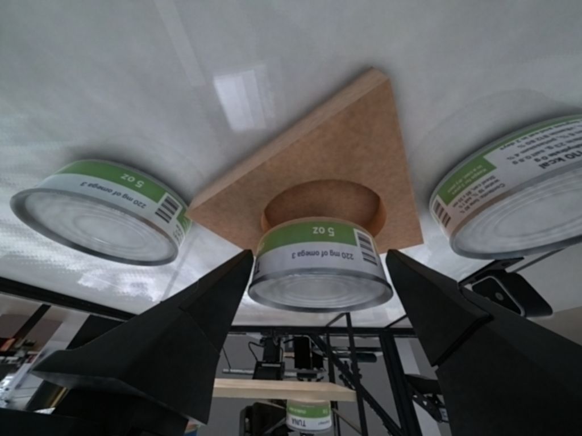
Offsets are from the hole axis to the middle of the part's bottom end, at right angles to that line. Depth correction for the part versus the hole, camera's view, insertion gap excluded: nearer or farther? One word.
nearer
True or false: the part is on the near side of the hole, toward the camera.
False
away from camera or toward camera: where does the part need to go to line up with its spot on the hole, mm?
toward camera, 15 mm
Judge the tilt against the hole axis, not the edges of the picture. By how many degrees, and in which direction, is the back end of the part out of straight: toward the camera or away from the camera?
2°, away from the camera
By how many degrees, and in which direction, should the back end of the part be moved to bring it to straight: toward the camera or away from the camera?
2°, toward the camera
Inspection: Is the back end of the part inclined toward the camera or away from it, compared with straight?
The back end is inclined 2° away from the camera.
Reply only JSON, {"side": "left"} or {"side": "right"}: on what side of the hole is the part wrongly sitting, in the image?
{"side": "left"}
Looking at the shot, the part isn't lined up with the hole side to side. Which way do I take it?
Right
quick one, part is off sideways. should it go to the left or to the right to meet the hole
to the right
